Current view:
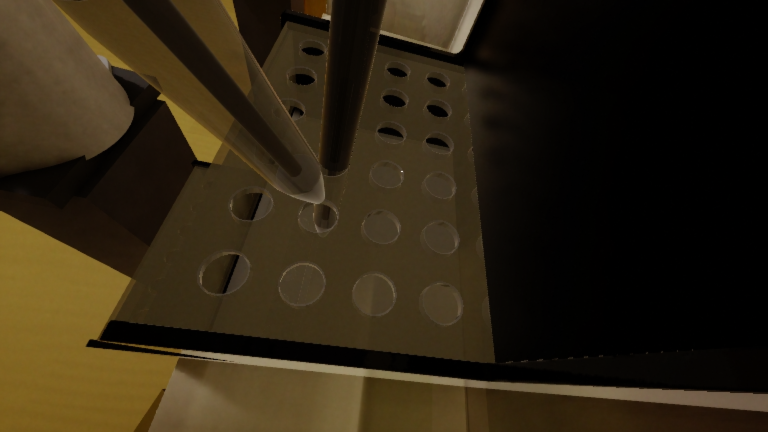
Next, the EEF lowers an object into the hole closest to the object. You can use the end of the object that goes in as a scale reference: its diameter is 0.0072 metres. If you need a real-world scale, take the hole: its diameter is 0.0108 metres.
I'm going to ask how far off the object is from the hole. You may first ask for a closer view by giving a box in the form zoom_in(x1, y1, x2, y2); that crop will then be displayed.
zoom_in(230, 110, 410, 290)
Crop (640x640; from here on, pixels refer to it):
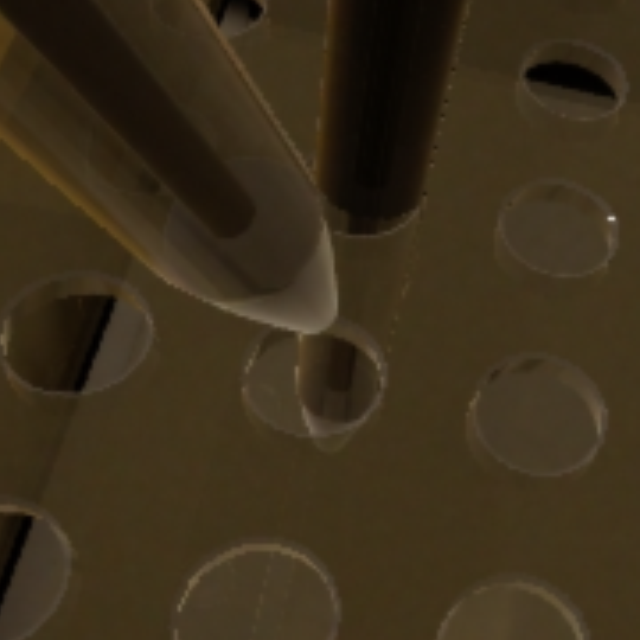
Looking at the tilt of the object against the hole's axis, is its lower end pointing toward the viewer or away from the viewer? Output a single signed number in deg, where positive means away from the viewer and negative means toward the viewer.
12.1
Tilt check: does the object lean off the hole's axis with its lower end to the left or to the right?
right
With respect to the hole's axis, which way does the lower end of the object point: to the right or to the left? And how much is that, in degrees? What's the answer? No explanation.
right, 17.3°
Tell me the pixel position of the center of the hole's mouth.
[314, 373]
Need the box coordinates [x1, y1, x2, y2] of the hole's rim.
[246, 318, 380, 433]
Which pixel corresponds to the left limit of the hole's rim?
[245, 371]
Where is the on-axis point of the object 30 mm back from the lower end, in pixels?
[121, 88]
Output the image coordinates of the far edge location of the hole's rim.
[316, 317]
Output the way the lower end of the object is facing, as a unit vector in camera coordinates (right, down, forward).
[0.07, 0.28, 0.96]
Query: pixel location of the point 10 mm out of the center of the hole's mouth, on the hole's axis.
[316, 308]
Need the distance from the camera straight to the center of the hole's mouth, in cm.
8.4 cm
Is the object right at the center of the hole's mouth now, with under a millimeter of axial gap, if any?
no
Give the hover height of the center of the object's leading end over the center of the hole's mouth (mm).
9.9 mm
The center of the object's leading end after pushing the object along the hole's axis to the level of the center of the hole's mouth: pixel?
[314, 378]
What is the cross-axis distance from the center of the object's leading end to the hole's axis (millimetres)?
0.4 mm
